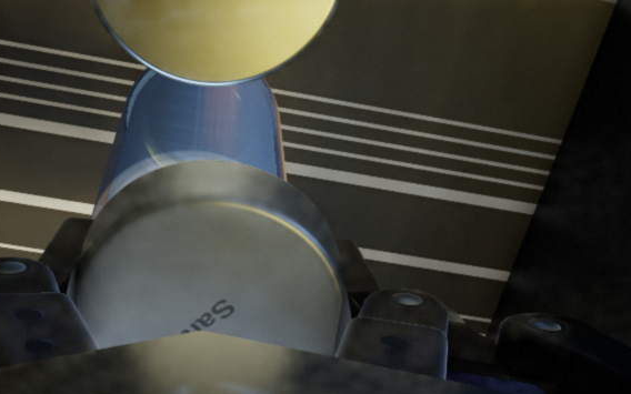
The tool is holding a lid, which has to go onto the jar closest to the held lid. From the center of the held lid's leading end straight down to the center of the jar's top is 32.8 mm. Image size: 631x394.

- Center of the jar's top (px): (190, 250)
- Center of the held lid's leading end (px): (211, 275)
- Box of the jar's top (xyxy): [90, 158, 290, 332]
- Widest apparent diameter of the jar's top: 200 px
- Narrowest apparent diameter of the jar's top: 171 px
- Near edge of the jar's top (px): (196, 158)
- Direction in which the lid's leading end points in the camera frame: [-0.01, -0.53, 0.85]
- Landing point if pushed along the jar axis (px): (215, 191)
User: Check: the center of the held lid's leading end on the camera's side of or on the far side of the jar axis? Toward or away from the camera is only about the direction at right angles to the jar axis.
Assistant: Camera's side
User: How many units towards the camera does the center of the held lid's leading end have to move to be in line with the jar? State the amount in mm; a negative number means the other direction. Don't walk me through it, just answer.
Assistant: -14.0
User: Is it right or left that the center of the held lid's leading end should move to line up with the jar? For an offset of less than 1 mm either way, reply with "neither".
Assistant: Left
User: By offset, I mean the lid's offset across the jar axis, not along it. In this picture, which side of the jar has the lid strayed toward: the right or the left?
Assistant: It has strayed toward the right.
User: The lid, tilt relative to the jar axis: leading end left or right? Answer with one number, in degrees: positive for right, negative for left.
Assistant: 0
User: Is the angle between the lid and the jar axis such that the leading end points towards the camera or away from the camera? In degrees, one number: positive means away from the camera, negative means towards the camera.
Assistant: -1
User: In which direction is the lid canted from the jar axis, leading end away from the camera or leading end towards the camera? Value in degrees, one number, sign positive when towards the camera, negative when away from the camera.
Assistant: 1
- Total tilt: 1 degree
